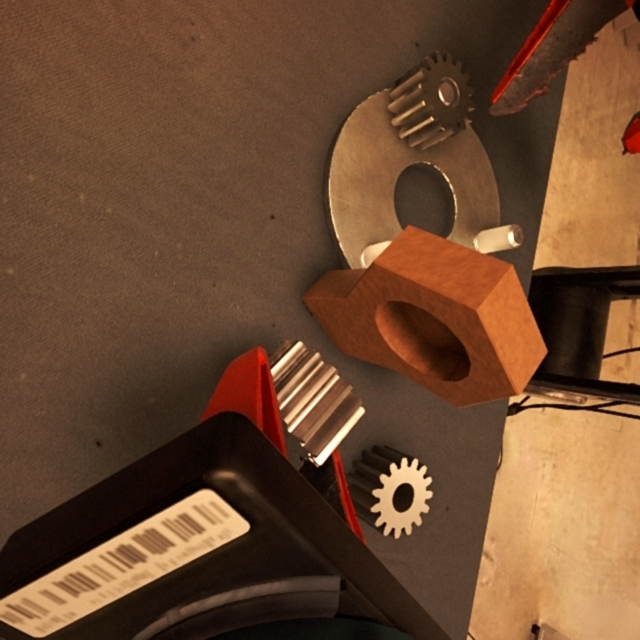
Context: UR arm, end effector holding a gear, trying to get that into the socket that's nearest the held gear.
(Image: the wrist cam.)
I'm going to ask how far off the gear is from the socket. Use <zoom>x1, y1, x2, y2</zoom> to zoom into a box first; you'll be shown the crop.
<zoom>230, 210, 540, 520</zoom>
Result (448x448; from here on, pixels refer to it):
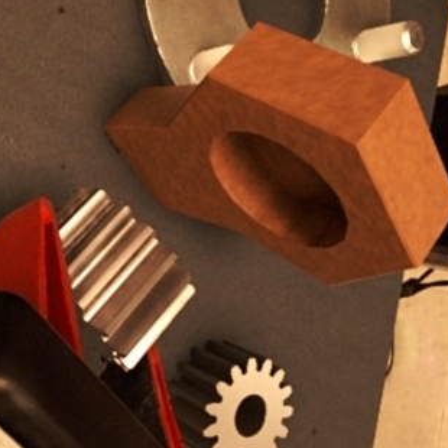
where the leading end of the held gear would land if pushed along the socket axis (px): [209, 157]
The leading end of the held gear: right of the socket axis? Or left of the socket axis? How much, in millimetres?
left, 19.8 mm
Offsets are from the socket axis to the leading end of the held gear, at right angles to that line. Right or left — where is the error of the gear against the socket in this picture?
Left
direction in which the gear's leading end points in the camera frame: [0.65, -0.66, 0.37]
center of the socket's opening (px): [274, 191]
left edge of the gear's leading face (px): [74, 190]
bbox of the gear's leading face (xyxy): [75, 184, 195, 295]
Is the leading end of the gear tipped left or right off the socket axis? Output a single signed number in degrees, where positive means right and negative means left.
0
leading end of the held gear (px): [132, 241]
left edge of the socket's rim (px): [213, 140]
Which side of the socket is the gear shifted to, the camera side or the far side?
The far side, 9.1 mm.
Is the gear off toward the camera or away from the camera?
away from the camera
